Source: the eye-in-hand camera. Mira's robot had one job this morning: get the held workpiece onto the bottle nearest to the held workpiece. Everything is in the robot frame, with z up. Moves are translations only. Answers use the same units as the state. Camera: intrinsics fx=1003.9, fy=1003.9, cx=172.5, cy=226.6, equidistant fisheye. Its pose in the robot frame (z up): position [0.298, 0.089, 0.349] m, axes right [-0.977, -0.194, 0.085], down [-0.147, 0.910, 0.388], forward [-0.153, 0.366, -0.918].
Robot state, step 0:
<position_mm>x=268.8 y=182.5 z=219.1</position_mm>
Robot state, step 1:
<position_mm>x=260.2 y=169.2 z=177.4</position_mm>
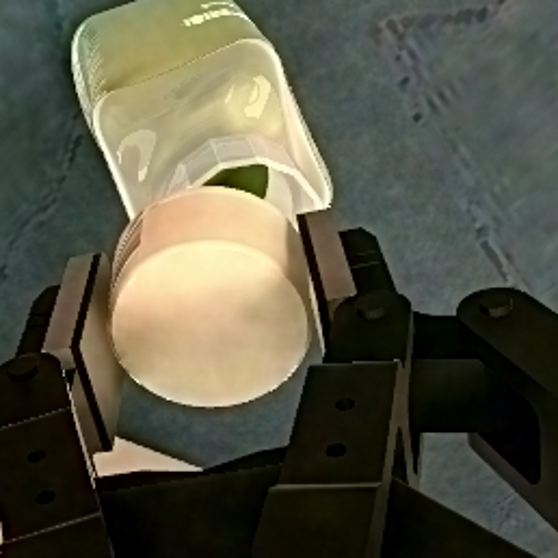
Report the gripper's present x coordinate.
260.2
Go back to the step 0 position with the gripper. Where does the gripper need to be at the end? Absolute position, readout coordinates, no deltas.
x=268.8 y=182.5 z=219.1
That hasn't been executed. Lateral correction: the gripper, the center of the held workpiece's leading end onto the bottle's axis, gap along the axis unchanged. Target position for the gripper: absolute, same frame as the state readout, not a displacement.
x=251.3 y=164.6 z=177.4
